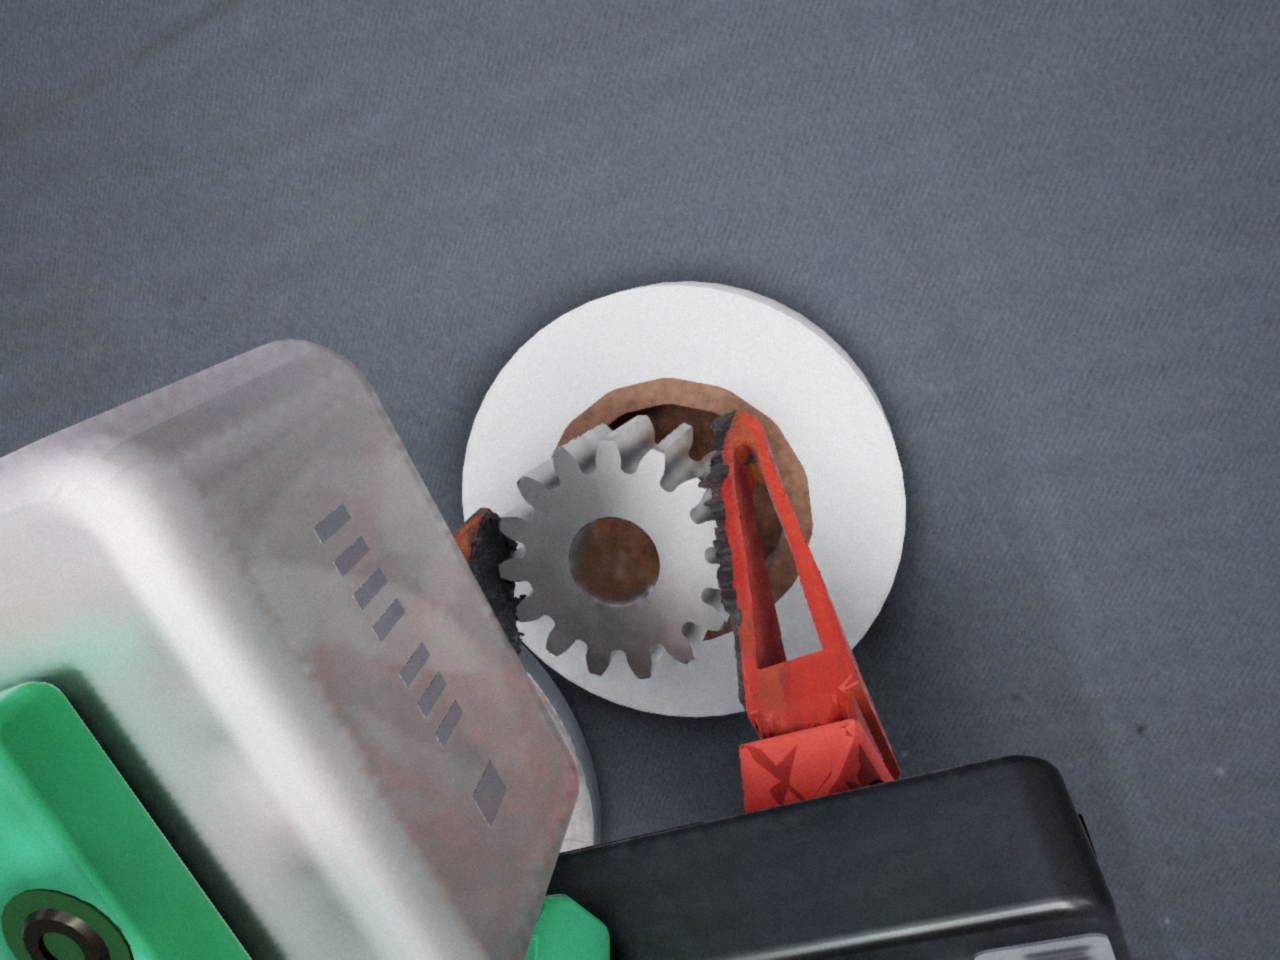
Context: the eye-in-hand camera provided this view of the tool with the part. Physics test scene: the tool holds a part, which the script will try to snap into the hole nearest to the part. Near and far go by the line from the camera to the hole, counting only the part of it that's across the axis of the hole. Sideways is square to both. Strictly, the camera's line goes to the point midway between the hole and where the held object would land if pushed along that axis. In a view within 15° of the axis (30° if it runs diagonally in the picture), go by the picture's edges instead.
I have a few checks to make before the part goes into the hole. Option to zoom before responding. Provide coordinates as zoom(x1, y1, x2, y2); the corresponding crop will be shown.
zoom(480, 140, 900, 560)
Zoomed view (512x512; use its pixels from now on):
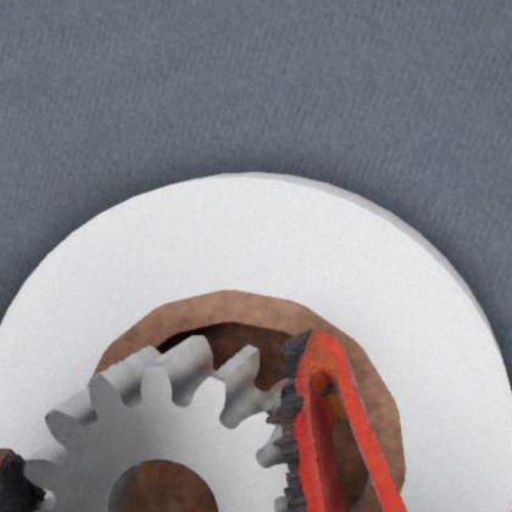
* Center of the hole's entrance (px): (235, 456)
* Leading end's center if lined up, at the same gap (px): (213, 494)
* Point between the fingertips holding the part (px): (169, 444)
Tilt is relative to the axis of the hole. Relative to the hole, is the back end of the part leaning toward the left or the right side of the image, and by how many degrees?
Toward the left side, 2.7 degrees
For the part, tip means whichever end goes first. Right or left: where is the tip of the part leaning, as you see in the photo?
right
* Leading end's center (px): (204, 467)
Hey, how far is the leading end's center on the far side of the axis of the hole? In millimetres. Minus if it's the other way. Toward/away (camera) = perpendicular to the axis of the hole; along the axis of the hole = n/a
-3.1
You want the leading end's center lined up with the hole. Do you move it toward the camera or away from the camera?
Away
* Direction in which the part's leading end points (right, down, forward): [0.23, -0.22, 0.95]
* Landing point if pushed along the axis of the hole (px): (227, 432)
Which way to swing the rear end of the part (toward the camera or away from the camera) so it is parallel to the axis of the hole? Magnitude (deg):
Away, 0.6°
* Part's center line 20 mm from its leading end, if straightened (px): (177, 508)
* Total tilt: 2.8°
